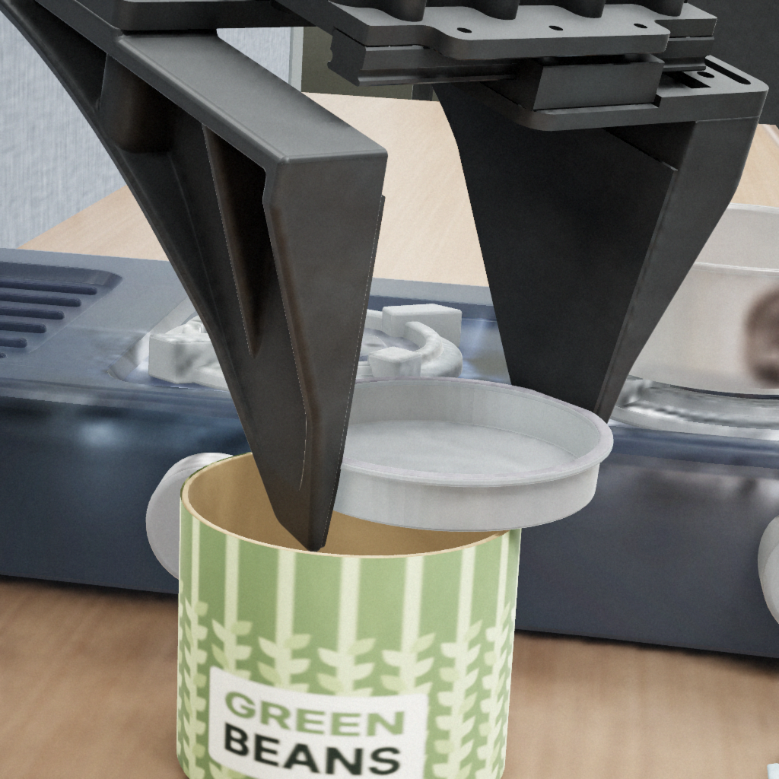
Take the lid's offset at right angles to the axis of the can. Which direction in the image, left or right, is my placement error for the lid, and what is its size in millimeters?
Right, 16.3 mm

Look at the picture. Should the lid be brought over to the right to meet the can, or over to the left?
left

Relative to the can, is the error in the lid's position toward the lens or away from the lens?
Away from the lens

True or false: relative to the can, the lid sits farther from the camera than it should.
True

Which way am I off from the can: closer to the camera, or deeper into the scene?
Deeper into the scene.
